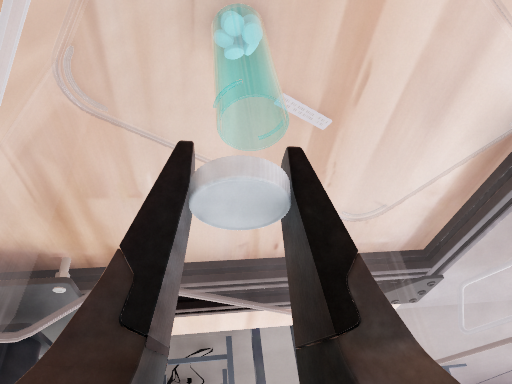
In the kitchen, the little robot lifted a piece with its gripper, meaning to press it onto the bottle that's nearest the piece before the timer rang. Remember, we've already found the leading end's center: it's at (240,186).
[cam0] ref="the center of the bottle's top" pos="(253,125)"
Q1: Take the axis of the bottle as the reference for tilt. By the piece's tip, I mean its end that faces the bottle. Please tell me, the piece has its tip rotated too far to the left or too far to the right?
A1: Too far to the right.
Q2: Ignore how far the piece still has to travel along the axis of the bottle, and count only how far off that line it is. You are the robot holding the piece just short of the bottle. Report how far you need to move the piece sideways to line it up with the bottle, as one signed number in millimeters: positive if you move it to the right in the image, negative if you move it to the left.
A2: +6.2 mm
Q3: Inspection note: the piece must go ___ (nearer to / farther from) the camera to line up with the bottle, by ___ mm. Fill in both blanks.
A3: Farther from, 1.0 mm
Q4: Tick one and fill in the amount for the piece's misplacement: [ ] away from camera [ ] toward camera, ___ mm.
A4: Toward camera, 1.0 mm
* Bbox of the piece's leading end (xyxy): [189, 154, 289, 211]
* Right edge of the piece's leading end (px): (289,183)
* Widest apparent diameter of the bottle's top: 74 px
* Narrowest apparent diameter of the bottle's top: 57 px
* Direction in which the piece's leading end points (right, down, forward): [-0.03, -0.83, 0.56]
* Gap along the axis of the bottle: 24.6 mm
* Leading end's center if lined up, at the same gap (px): (263,185)
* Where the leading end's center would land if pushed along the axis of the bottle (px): (233,125)
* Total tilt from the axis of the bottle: 7 degrees
